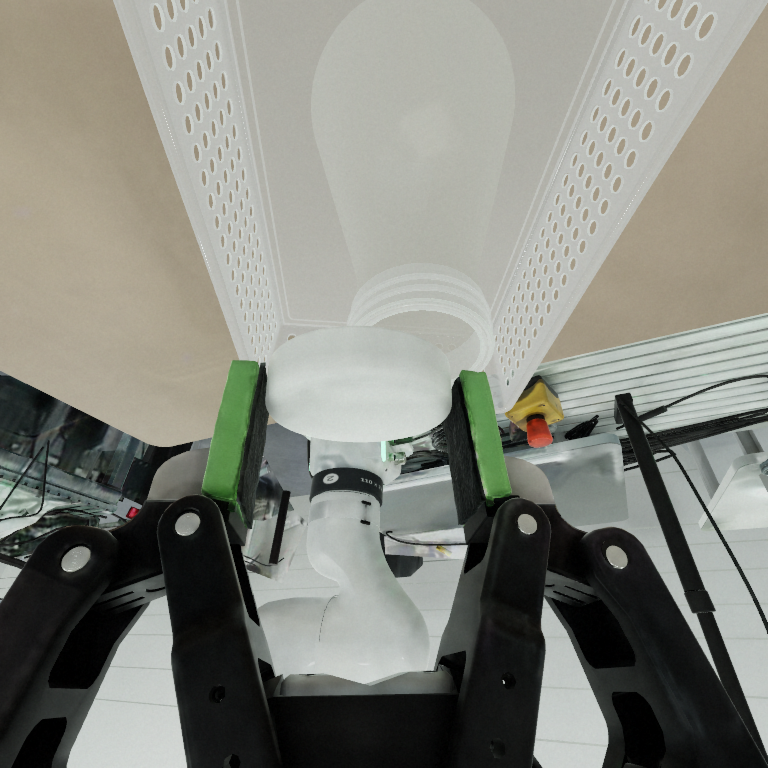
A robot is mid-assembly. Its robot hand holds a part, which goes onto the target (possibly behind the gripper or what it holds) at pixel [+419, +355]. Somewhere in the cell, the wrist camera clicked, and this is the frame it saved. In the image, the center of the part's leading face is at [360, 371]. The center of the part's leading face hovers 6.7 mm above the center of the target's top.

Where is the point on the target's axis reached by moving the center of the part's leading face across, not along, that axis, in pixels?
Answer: [419, 373]
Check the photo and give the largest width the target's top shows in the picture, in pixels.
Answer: 150 px
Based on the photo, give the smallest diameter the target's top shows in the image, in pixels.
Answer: 94 px
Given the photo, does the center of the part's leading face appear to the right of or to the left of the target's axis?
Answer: left
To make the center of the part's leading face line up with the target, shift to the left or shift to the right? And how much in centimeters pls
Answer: right, 1.77 cm
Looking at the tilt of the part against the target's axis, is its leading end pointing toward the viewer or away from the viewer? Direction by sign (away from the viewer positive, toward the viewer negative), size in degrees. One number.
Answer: -10
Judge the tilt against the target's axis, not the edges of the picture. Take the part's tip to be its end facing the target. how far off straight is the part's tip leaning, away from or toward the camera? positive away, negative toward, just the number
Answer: -10°
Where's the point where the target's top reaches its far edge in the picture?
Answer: [414, 396]
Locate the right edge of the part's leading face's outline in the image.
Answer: [449, 370]
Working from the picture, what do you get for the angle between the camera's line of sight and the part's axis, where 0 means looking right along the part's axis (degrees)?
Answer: 64 deg
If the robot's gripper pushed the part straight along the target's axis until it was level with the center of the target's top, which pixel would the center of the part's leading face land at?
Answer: [361, 354]
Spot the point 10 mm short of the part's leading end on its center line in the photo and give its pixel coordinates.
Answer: [360, 403]
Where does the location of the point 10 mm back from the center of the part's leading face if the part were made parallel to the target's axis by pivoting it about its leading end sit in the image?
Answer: [358, 400]
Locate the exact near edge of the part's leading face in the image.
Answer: [354, 323]
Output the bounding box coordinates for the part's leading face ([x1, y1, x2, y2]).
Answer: [268, 323, 449, 404]
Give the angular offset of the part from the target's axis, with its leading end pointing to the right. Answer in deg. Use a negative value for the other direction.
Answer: -2
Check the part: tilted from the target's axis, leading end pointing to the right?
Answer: no
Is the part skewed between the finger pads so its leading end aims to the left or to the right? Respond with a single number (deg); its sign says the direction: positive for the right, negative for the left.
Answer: 0
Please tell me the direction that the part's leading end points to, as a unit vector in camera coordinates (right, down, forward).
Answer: [-0.01, -0.91, 0.41]
